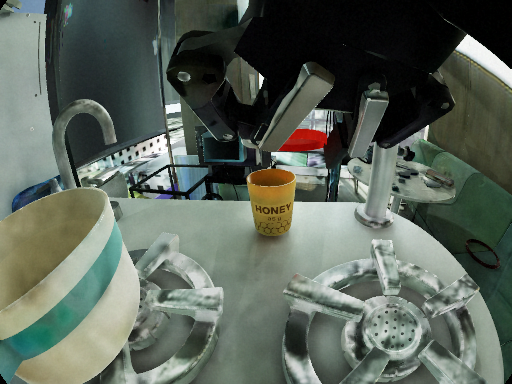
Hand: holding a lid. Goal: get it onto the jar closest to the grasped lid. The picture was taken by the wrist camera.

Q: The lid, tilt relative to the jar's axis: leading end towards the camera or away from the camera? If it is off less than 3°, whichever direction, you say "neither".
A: towards
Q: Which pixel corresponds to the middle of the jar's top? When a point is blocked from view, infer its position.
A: x=271, y=176
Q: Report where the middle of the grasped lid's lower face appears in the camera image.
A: x=297, y=145
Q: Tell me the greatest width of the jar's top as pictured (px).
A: 50 px
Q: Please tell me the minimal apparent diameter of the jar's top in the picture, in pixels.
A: 18 px
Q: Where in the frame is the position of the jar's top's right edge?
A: x=296, y=176
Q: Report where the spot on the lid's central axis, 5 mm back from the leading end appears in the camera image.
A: x=296, y=140
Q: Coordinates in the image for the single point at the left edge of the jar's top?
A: x=246, y=176
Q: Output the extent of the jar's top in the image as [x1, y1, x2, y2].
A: [246, 168, 296, 186]
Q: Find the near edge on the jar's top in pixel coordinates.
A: x=269, y=187
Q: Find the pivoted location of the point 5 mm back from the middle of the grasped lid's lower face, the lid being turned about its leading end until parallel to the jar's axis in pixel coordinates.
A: x=297, y=139
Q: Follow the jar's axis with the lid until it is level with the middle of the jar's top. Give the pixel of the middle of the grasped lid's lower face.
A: x=296, y=180
